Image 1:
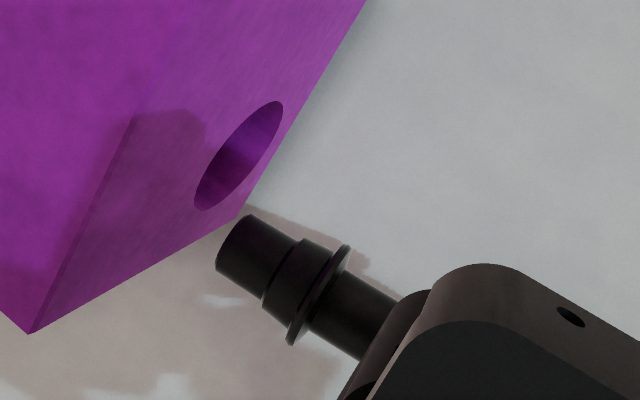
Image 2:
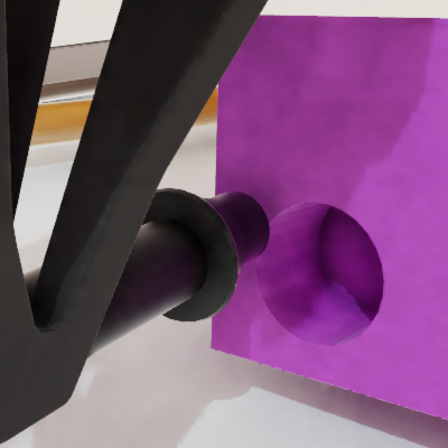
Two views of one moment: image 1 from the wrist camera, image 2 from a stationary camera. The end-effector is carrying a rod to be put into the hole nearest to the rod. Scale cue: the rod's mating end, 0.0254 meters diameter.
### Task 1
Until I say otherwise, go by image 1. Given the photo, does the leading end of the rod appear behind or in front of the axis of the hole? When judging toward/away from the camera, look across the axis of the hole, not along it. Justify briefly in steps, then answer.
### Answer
Image 1: leading end at [232, 241], hole at [240, 157]
Image 2: leading end at [239, 226], hole at [316, 274]
Let g be the gap along the axis, d the offset away from image 1's camera, and s the offset downward in image 1
s ≈ 16.1 mm
In image 1 it looks 10.0 mm out along the axis: 0.96 g + 0.28 d - 0.01 s = 10.0
In image 2 it looks 10.7 mm out along the axis: 0.54 g + 0.73 d + 0.42 s = 10.7
Solving: g = 11.5 mm, d = -3.1 mm
Answer: In front
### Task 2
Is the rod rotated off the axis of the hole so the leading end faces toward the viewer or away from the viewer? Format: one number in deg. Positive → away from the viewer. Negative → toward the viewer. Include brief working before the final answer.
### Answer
If it were straight, the rod would be seen about 77° from end-on
It's seen about 78° from end-on
Its back end leans 78 - 77 = 1° away from the viewer, so its leading end points toward the viewer
Answer: -1
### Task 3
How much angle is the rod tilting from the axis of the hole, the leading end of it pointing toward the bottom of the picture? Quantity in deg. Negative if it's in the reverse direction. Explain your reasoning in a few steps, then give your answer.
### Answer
Leading end at [232, 241]
30 mm back along its center line: [347, 312]
If it were straight, that would be at [338, 326]
The difference has a component of 16.8 px toward the top of the picture
At about 4.66 px/mm, that's 16.8 / 4.66 = 3.6 mm
Its back end leans asin(3.6 / 30) = 7° that way, so its leading end points toward the bottom of the picture
Answer: 7
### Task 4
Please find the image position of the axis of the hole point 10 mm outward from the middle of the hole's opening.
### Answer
[273, 182]
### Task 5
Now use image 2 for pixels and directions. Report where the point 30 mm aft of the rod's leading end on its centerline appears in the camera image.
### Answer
[154, 268]
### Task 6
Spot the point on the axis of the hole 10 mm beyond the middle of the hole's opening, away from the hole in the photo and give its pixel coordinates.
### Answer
[292, 285]
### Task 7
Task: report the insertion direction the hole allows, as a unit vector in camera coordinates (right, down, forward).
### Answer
[0.56, -0.18, 0.81]
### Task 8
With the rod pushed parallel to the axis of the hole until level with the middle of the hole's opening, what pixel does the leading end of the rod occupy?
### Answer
[270, 217]
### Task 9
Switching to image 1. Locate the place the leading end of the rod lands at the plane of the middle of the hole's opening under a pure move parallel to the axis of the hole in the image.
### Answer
[192, 209]
